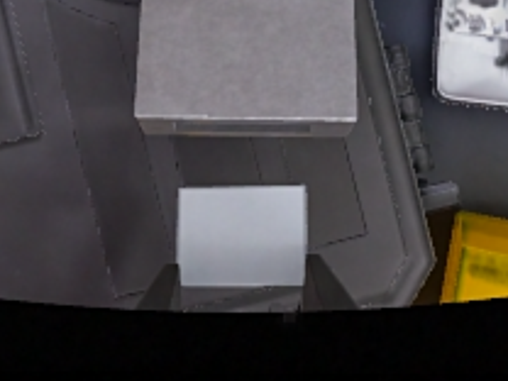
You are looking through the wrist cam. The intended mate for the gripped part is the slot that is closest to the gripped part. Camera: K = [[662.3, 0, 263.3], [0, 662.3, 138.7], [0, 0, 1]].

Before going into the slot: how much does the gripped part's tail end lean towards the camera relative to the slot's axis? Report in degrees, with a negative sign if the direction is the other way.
0
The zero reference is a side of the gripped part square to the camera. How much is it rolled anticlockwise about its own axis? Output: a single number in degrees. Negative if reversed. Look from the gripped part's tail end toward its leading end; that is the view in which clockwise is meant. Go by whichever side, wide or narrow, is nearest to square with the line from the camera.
7
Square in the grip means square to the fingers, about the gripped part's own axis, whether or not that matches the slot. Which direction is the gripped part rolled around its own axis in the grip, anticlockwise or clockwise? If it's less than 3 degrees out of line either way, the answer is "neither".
Anticlockwise
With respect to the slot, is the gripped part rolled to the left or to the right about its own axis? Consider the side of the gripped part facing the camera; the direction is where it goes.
Left
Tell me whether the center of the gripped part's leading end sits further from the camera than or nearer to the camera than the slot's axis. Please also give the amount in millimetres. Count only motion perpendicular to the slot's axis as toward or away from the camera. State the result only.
4.5 mm nearer
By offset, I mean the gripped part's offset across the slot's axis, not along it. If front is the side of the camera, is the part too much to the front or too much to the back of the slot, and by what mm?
Too much to the front, 4.5 mm.
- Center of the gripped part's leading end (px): (242, 187)
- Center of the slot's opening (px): (243, 128)
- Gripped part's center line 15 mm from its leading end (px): (241, 257)
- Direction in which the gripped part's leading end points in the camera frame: [0.00, -0.96, 0.26]
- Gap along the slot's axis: 14.7 mm
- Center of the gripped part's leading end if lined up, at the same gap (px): (242, 191)
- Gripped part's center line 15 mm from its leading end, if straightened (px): (241, 257)
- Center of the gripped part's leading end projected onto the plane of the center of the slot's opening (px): (243, 122)
